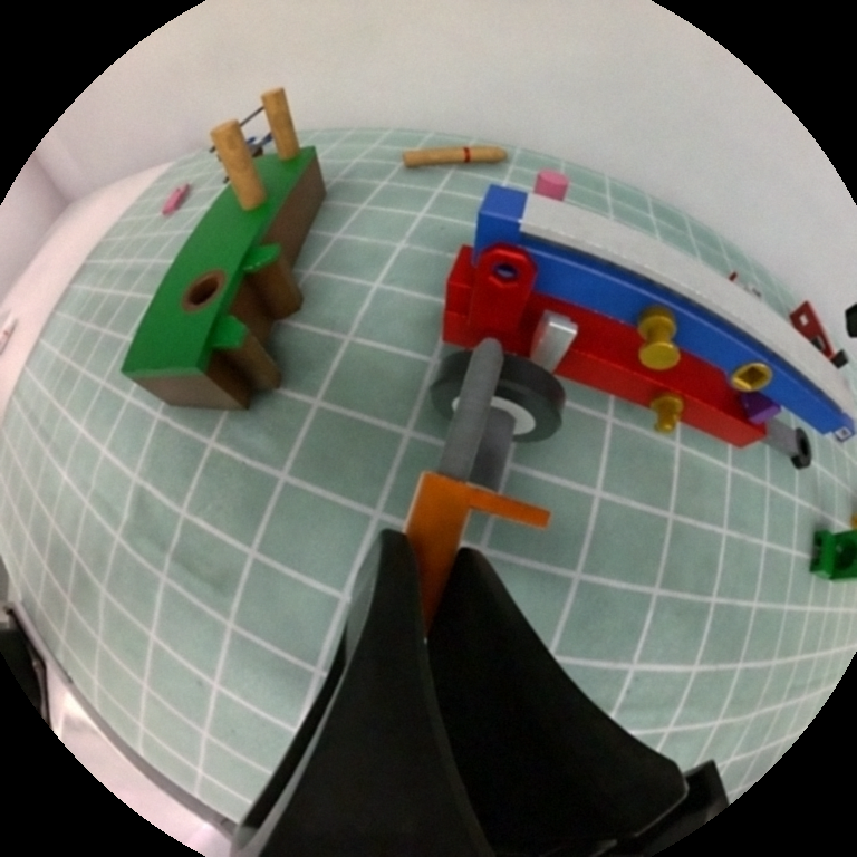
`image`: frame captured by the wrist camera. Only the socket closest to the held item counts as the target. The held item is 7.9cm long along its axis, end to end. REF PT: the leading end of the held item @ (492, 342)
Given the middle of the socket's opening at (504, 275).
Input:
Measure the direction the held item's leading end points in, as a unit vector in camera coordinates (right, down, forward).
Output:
[0.31, -0.94, 0.16]
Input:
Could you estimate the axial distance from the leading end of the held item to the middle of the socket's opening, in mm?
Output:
29
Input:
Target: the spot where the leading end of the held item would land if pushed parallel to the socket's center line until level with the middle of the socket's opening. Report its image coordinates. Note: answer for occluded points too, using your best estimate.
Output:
(510, 271)
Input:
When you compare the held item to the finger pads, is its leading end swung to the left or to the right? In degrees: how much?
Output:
0°
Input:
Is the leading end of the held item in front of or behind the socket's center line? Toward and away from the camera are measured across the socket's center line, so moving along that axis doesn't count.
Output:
in front
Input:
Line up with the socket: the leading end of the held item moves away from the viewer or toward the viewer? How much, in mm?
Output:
3 mm away
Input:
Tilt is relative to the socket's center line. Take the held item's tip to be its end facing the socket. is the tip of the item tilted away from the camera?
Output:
no
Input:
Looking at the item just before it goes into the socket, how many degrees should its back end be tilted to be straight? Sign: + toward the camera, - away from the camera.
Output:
+9°
